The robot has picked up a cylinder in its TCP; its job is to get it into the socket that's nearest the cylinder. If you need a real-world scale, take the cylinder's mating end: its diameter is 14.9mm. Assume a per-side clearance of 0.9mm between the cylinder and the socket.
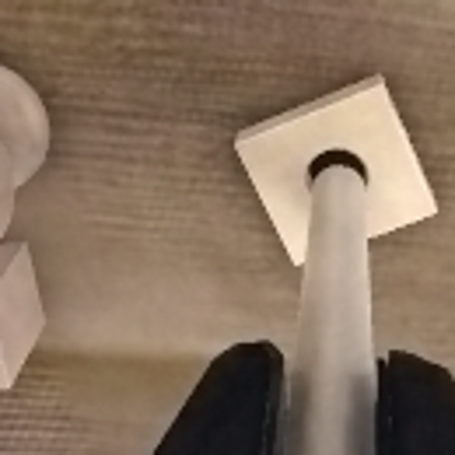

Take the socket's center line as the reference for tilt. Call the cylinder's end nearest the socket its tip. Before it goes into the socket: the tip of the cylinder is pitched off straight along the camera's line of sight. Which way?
Away from the lens

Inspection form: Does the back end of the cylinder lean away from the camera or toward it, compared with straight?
The back end leans 4.6° toward the camera.

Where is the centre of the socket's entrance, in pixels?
[336, 177]

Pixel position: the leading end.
[338, 189]

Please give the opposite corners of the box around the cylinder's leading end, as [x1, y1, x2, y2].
[312, 165, 364, 214]

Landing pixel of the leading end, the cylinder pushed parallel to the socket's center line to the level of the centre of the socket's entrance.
[338, 188]

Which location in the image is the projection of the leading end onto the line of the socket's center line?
[336, 178]
